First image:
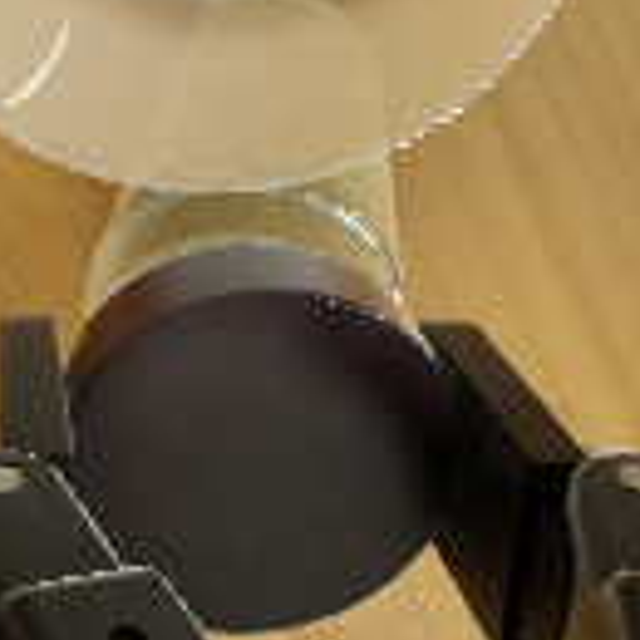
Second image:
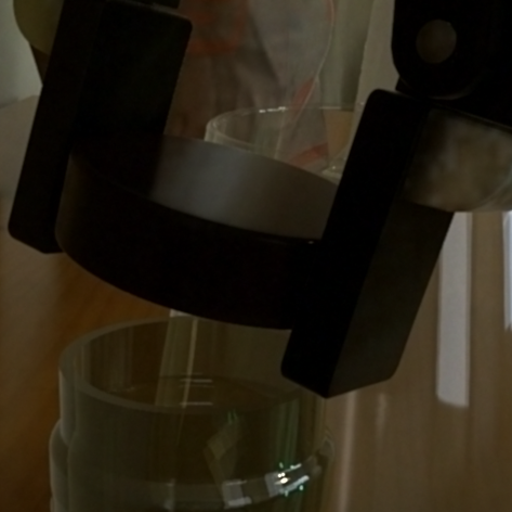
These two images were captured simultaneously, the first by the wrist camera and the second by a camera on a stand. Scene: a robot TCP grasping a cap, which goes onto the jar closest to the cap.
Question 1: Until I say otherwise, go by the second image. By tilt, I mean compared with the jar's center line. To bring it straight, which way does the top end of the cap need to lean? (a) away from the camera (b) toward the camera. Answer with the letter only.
a
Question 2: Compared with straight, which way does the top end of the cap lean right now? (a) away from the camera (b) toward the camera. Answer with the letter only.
b
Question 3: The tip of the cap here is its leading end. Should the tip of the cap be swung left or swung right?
It should be swung right.
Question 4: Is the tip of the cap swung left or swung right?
It's swung left.
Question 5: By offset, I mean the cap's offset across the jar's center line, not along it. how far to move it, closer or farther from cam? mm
closer, 1.8 mm
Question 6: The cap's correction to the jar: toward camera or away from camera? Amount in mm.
Toward camera, 1.8 mm.
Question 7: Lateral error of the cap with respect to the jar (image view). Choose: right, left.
Right
